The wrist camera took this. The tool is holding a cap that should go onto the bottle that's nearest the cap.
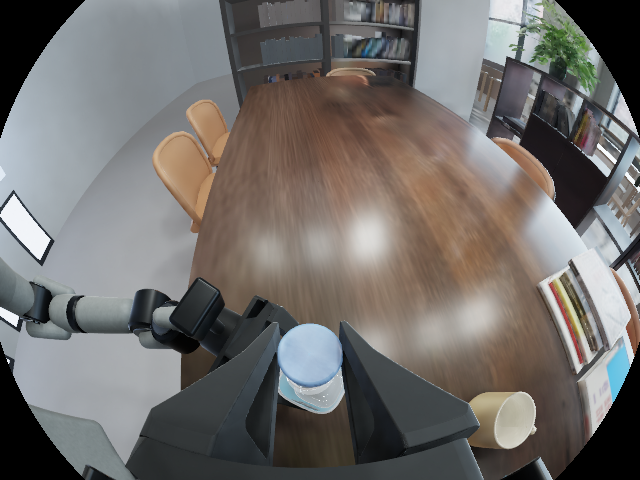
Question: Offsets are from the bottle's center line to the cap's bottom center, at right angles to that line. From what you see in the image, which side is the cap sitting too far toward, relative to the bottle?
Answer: The right
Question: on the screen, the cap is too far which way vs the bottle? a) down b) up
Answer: b
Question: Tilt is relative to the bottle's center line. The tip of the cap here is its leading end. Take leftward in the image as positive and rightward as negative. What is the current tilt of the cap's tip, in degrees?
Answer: 4°
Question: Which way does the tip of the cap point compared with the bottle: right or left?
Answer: Left
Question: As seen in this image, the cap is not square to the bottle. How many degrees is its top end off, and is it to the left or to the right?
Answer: 4 degrees, to the right
